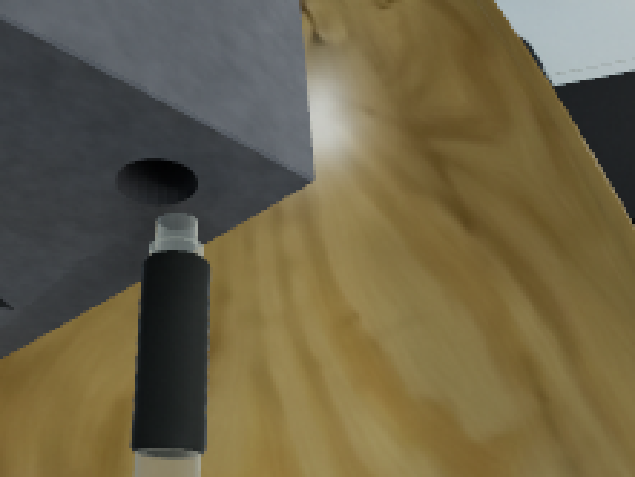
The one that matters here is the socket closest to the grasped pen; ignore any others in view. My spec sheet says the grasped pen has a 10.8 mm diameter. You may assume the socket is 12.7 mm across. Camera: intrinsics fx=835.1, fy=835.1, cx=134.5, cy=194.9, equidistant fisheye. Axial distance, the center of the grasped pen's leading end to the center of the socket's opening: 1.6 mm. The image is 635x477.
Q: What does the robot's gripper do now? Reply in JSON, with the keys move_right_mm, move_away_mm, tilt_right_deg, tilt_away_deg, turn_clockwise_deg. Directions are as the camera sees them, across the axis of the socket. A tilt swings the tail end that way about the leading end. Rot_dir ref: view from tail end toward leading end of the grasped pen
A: {"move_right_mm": -3.5, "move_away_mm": -8.3, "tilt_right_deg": 0, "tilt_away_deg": -7, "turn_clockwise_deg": 0}
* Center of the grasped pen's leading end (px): [177, 221]
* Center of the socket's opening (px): [156, 183]
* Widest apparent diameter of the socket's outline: 84 px
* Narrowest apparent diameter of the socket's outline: 47 px
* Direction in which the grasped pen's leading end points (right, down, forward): [0.05, -0.90, 0.44]
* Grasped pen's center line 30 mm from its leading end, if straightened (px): [170, 400]
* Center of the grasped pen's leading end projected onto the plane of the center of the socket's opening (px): [177, 213]
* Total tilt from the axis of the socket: 7°
